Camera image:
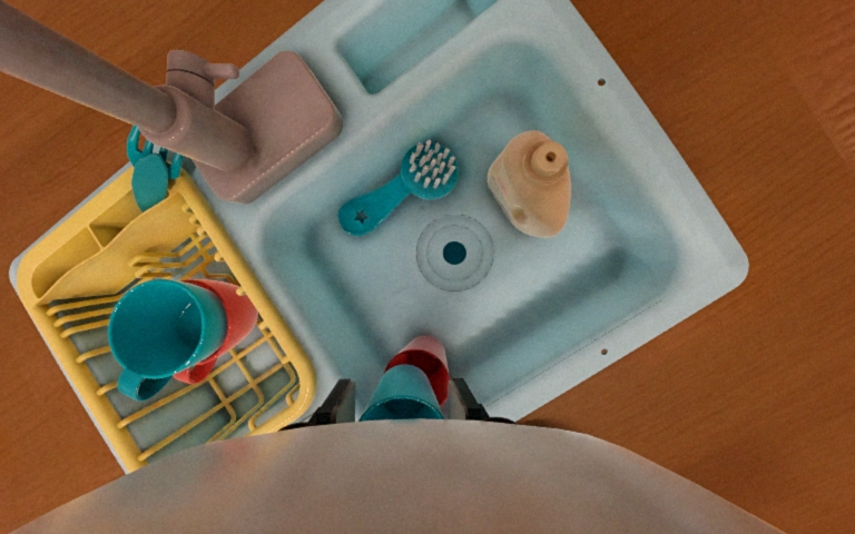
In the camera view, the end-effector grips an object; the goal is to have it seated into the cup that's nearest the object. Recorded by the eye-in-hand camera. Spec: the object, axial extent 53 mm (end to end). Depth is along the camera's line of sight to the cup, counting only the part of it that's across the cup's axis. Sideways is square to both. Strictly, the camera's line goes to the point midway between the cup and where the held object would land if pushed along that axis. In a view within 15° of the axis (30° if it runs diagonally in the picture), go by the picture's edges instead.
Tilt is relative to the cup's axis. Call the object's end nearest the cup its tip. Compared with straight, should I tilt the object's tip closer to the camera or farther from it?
Closer to the camera.
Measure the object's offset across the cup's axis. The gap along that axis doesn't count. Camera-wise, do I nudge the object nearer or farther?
nearer
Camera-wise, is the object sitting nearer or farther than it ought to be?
farther
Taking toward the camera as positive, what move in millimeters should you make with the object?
3.8 mm
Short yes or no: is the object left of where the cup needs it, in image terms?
Yes
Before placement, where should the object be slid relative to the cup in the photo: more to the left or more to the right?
It should be slid more to the right.
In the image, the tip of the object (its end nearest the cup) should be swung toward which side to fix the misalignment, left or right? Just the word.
right
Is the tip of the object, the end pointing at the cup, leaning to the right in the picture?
No
